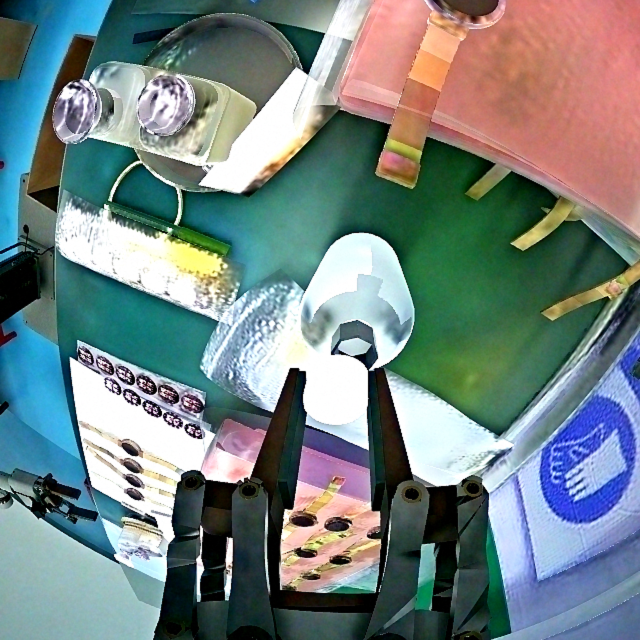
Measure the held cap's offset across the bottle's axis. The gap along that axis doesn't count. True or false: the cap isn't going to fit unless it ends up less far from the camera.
True
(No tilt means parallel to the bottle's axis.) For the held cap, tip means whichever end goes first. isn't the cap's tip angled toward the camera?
yes
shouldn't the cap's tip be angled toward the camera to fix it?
no
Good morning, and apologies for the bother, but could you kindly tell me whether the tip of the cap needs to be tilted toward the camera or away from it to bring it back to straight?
Away
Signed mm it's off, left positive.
8 mm
